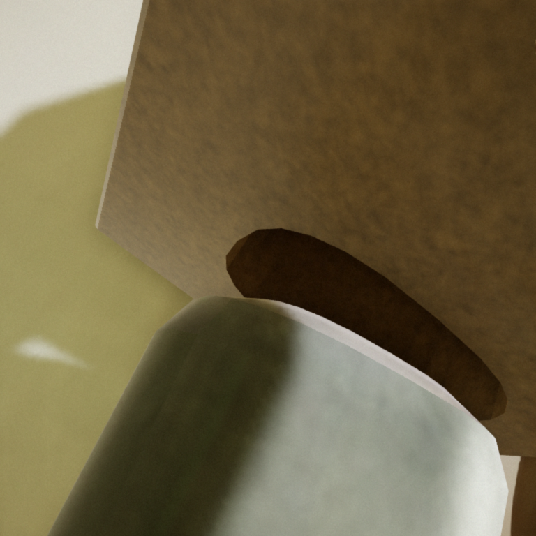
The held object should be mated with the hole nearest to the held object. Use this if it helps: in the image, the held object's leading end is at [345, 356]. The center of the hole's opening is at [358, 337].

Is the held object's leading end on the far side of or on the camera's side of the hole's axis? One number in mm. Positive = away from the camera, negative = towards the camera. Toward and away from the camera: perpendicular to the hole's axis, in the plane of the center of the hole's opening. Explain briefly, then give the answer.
Leading end at [345, 356], hole at [358, 337]
Gap along the axis ≈ 7.1 mm
Pushed straight in, it lands at [365, 312]
Its miss has a component of 25.9 px towards the camera
Scale that way ≈ 3.33 px/mm
Offset = 25.9 / 3.33 = 7.8 mm
Answer: -7.8

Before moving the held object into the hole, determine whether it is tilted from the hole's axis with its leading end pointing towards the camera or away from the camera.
towards

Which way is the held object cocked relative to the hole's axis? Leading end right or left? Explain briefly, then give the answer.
Leading end at [345, 356]
20 mm back along its center line: [289, 520]
If it were straight, that would be at [275, 512]
The difference has a component of 15.6 px right
At about 9.49 px/mm, that's 15.6 / 9.49 = 1.6 mm
Its tail end leans asin(1.6 / 20) = 5° that way, so its leading end points left
Answer: left

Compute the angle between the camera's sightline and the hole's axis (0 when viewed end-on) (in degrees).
63°

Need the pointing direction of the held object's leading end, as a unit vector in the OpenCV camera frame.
[0.38, -0.85, 0.37]
